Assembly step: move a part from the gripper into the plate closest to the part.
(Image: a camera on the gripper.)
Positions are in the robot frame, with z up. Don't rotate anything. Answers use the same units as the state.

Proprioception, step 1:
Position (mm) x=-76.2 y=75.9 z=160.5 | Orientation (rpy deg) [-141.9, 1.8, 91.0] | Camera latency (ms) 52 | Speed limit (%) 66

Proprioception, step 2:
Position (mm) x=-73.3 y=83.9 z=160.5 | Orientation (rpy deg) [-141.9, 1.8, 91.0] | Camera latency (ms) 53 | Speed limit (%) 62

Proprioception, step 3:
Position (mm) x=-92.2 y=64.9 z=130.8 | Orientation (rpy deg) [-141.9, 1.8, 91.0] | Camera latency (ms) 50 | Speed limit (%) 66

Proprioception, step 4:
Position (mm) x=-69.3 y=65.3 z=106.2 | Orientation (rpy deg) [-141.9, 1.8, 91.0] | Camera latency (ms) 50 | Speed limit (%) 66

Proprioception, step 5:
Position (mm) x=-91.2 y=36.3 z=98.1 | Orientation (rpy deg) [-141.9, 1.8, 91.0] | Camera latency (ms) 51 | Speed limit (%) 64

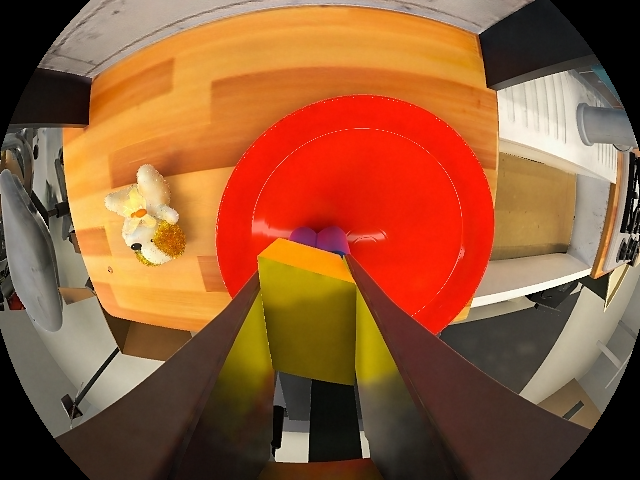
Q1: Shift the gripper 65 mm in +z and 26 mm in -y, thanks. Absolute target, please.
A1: x=-91.2 y=10.3 z=163.1
